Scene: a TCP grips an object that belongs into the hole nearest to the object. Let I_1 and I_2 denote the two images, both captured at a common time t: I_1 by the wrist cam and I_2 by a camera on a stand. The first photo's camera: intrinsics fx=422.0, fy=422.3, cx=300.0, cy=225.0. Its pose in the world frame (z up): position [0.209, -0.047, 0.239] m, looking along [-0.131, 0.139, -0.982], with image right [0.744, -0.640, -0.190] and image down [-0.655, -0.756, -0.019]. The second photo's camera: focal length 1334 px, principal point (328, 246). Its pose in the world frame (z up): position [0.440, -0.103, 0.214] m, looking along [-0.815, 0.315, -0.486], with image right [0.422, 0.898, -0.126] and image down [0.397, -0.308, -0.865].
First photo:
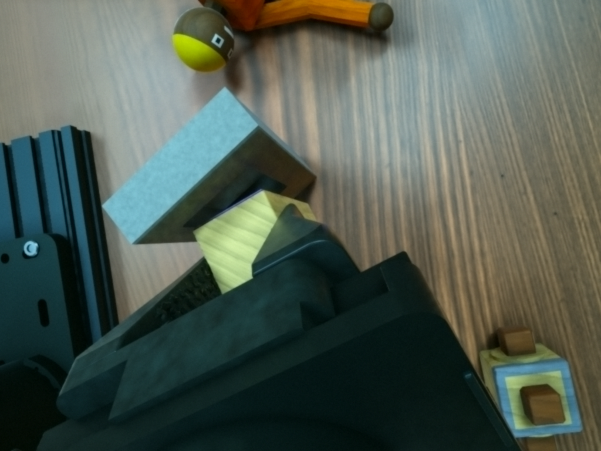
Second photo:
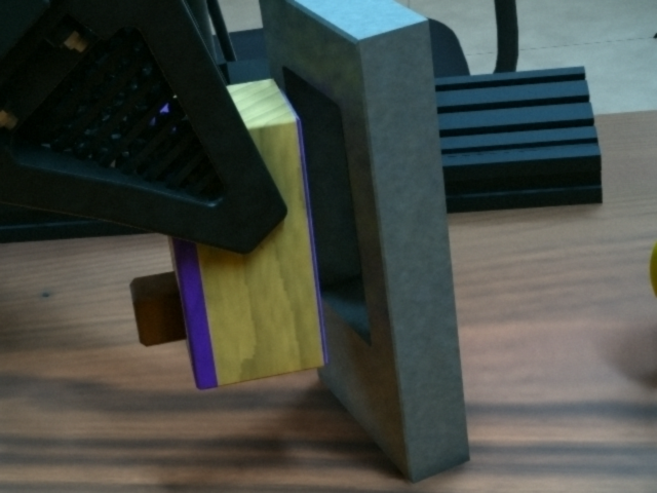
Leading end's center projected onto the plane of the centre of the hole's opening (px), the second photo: (330, 212)
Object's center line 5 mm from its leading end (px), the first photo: (262, 224)
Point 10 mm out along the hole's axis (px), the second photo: (289, 219)
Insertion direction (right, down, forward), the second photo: [0.90, -0.31, 0.32]
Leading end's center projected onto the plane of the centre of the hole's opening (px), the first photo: (246, 200)

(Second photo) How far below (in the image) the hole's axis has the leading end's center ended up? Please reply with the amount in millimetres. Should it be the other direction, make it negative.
1.5

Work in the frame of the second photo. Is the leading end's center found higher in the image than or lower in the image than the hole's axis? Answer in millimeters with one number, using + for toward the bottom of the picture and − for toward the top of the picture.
1.5

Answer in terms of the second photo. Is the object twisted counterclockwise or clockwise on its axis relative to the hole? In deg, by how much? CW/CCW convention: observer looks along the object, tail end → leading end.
3° counterclockwise
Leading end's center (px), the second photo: (302, 222)

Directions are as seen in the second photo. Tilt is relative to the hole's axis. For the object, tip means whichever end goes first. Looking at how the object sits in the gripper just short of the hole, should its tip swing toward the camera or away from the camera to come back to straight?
Its tip should swing 10° away from the camera.

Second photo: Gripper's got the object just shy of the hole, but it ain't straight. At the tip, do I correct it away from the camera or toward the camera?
Away
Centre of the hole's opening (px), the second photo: (327, 207)
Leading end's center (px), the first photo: (257, 213)
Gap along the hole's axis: 7.5 mm
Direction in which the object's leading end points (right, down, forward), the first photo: [-0.45, -0.88, 0.15]

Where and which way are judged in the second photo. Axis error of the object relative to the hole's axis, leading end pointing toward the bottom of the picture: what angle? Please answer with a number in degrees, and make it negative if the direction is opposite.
8

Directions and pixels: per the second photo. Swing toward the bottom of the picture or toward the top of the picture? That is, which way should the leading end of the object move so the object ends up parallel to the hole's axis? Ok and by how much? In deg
8° up
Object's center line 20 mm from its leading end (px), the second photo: (220, 236)

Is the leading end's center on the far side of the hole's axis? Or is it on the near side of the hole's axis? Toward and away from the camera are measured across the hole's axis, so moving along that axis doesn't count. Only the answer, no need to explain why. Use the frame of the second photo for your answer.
Near side

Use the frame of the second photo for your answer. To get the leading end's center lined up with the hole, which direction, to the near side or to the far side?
Far side
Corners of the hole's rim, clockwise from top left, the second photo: (281, 63), (340, 105), (372, 349), (316, 292)
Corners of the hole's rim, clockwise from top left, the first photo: (181, 227), (247, 165), (288, 186), (240, 229)
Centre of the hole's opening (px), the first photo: (243, 203)
